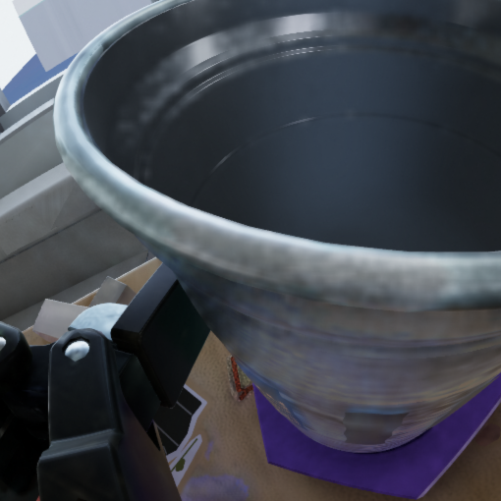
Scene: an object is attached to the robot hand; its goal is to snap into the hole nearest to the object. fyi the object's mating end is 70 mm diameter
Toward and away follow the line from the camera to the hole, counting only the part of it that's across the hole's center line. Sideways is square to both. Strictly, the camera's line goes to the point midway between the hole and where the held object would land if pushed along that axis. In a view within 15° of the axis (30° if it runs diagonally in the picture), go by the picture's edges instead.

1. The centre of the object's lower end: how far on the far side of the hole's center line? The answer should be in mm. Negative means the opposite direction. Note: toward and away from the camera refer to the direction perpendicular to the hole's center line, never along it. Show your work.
Leading end at [360, 367], hole at [366, 366]
Gap along the axis ≈ 8.6 mm
Pushed straight in, it lands at [365, 374]
Its miss has a component of 5.9 px toward the camera
Scale that way ≈ 2.33 px/mm
Offset = 5.9 / 2.33 = 2.5 mm
So: -2.5

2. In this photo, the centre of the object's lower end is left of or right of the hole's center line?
Left

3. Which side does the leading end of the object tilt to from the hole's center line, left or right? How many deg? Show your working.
Leading end at [360, 367]
50 mm back along its center line: [367, 295]
If it were straight, that would be at [323, 310]
The difference has a component of 45.4 px right
At about 3.71 px/mm, that's 45.4 / 3.71 = 12.2 mm
Its upper end leans asin(12.2 / 50) = 14° that way, so its leading end points left
So: Left, 14 degrees
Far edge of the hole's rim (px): [326, 302]
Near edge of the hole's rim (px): [418, 438]
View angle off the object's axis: 23 degrees
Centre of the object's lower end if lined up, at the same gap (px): [362, 359]
